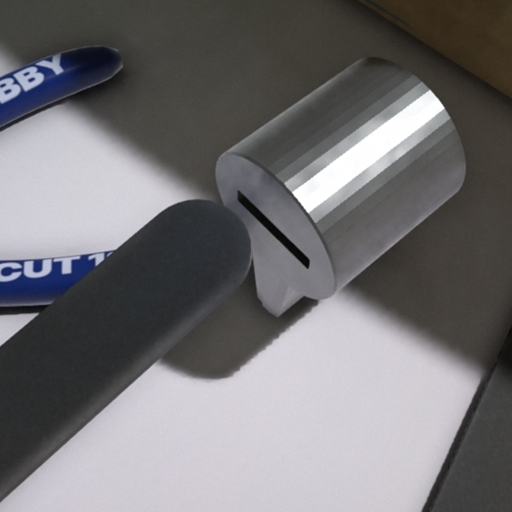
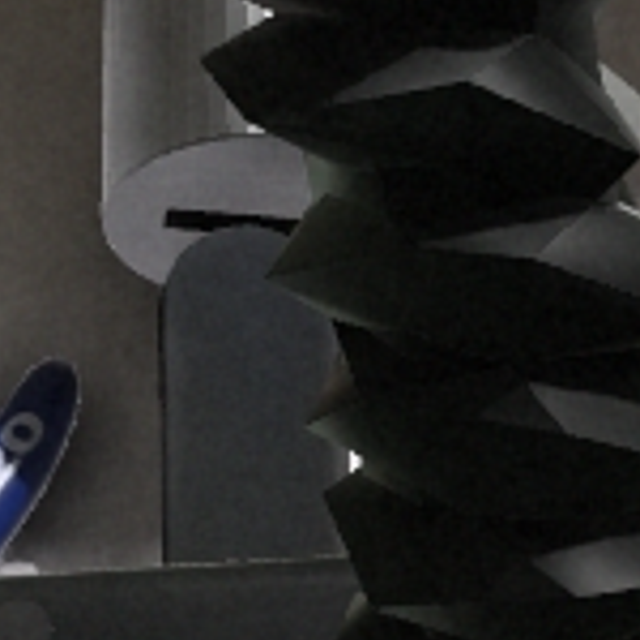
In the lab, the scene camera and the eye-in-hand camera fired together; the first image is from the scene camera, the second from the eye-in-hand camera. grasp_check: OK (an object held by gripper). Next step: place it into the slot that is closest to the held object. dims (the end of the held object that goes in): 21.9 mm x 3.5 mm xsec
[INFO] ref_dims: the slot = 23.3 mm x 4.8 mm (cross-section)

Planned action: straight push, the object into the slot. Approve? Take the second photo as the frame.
Not yet. Swing the object's tail end 8° nearer to the camera, pivoting on its leading end. Turn it 3° anticlockwise, as seen from its tail end. Move the object 1 mm to the right and 11 mm further from the camera. Then slide it straight in.
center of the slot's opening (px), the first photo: [272, 229]
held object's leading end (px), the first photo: [237, 216]
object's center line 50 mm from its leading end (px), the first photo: [38, 388]
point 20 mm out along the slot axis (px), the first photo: [201, 283]
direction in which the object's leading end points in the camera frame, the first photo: [0.70, -0.65, 0.31]
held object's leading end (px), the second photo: [248, 230]
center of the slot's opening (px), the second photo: [253, 225]
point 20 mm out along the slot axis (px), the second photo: [257, 360]
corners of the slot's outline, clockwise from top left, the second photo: [166, 207], [344, 222], [336, 242], [161, 228]
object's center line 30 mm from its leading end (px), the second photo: [256, 465]
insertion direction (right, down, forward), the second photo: [-0.08, -0.87, 0.49]
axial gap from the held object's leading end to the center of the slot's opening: 8 mm
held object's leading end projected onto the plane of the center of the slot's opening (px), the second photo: [247, 176]
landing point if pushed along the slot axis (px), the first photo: [266, 195]
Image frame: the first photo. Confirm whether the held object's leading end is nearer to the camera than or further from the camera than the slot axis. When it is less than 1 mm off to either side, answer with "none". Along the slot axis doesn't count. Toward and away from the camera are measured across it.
nearer
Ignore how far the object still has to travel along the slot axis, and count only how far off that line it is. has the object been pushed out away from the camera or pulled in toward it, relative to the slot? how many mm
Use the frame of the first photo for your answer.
pulled in toward the camera, 9 mm
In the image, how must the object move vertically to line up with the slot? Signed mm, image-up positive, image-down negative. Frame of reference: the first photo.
-7 mm
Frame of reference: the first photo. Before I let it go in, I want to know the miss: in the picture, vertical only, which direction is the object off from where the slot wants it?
Up
